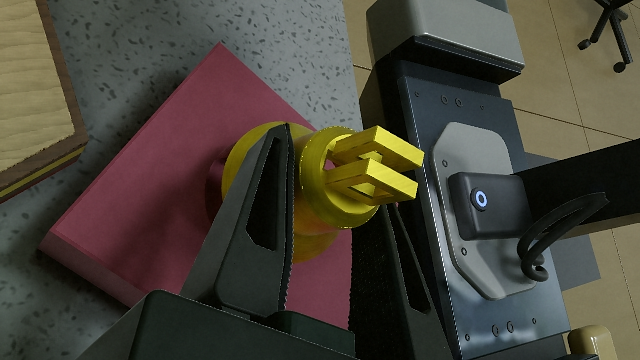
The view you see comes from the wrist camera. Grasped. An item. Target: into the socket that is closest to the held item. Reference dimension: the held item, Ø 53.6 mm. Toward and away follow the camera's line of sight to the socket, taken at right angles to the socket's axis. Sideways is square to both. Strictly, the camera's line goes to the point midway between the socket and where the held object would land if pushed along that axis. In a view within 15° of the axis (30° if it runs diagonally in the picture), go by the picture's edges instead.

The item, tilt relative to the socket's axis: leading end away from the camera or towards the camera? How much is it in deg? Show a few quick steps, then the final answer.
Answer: If it were straight, the item would be seen about 36° from end-on
It's seen about 30° from end-on
Its tail end leans 36 - 30 = 6° towards the camera, so its leading end points away from the camera
So: 6° away
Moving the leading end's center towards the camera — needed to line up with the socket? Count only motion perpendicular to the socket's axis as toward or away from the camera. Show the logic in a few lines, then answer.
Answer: Leading end at [289, 191], socket at [268, 201]
Gap along the axis ≈ 17.2 mm
Pushed straight in, it lands at [267, 202]
Its miss has a component of 2.0 px towards the camera
Scale that way ≈ 2.1 px/mm
Offset = 2.0 / 2.1 = 1.0 mm
So: no
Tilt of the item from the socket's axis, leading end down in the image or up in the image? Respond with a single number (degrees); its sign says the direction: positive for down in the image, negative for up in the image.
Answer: -6
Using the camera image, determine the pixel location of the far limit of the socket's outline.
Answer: [315, 177]
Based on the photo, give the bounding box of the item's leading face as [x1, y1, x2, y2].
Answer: [221, 121, 347, 263]
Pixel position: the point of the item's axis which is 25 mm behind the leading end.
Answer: [325, 181]
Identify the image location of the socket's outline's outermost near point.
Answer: [213, 229]
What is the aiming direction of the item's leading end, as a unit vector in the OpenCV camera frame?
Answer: [-0.53, 0.15, 0.83]
